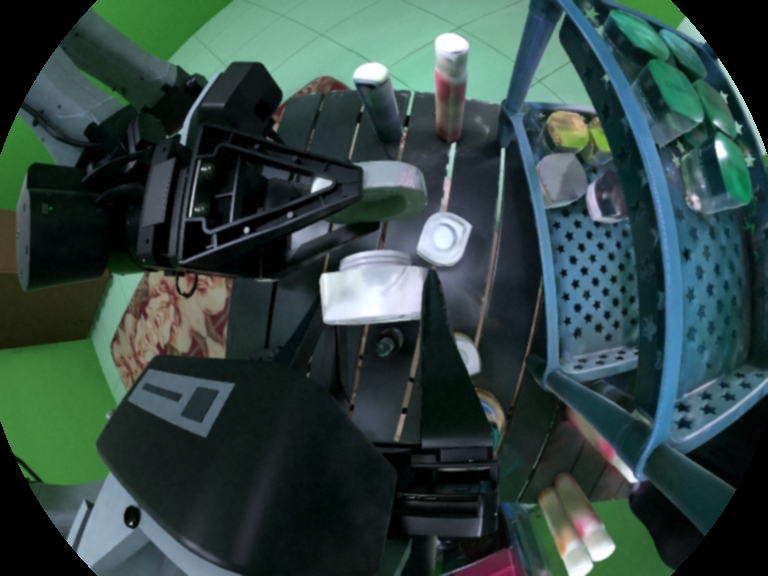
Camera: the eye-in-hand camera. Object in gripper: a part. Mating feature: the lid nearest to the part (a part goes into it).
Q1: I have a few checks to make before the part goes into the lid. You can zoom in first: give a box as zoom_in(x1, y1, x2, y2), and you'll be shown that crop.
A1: zoom_in(300, 140, 510, 350)
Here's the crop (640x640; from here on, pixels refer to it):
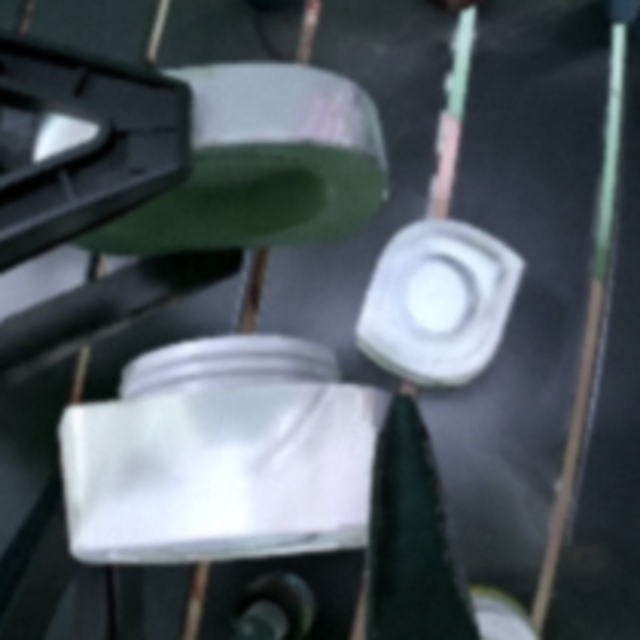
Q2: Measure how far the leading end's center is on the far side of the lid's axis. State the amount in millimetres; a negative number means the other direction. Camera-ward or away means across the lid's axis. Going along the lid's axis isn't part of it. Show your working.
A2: Leading end at (229, 370), lid at (214, 208)
Gap along the axis ≈ 24.5 mm
Pushed straight in, it lands at (217, 230)
Its miss has a component of 22.5 px further from the camera
Scale that way ≈ 1.99 px/mm
Offset = 22.5 / 1.99 = 11.3 mm
Answer: 11.3
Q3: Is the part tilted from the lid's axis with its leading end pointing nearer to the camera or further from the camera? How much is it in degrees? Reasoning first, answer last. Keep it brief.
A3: If it were straight, the part would be seen about 81° from end-on
It's seen about 74° from end-on
Its tail end leans 81 - 74 = 7° nearer to the camera, so its leading end points further from the camera
Answer: further, 7°
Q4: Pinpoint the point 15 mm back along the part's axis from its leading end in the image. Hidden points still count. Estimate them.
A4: (236, 458)
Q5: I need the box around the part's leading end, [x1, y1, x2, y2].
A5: [121, 335, 335, 397]
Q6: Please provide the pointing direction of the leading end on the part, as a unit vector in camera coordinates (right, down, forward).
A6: [-0.08, -0.98, 0.18]
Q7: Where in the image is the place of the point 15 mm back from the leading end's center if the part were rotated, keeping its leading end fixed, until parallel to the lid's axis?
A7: (236, 460)
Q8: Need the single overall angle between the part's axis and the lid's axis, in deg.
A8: 7°
